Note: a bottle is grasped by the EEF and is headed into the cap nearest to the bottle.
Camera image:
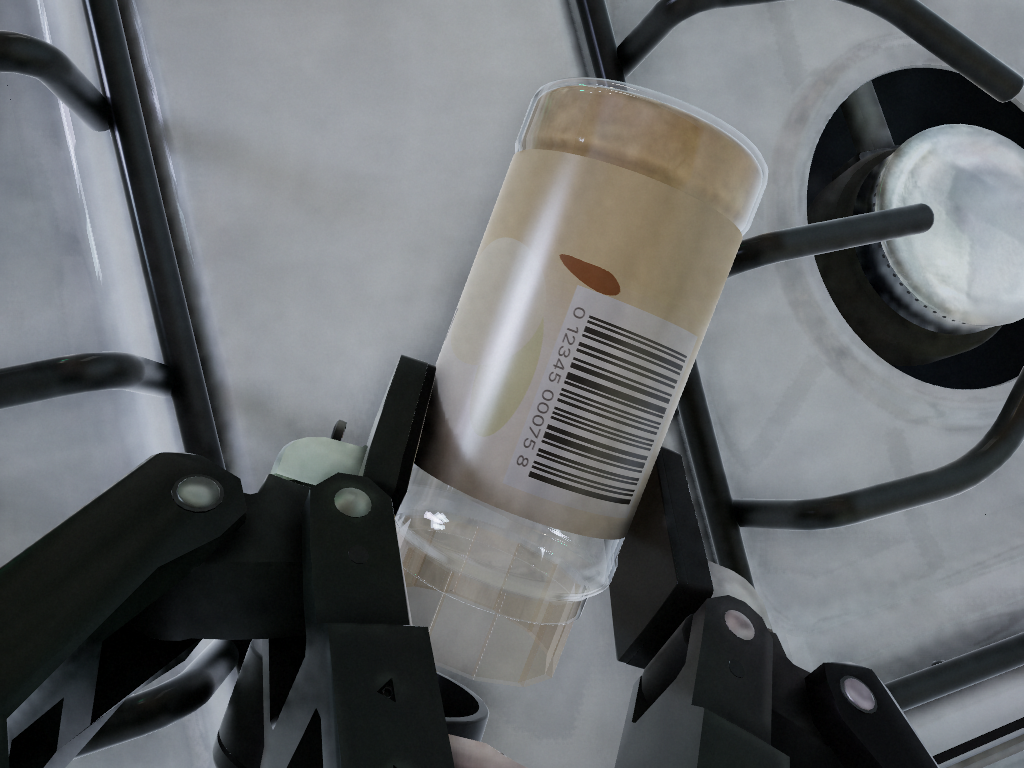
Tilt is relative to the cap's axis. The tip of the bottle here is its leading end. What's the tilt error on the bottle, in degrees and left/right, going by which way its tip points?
3° left

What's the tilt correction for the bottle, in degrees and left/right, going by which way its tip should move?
3° right

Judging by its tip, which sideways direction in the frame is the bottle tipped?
Left

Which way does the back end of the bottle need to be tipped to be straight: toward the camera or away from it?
The back end needs to be tipped away from the camera.

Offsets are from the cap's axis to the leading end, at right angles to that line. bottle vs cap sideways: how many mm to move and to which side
13 mm, left

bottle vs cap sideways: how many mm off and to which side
13 mm, right

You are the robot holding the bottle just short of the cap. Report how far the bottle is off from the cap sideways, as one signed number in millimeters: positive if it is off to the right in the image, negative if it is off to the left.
+13 mm

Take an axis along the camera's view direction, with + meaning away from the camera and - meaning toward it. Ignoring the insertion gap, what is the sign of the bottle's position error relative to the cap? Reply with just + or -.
+

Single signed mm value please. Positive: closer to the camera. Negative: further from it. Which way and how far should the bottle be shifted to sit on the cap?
7
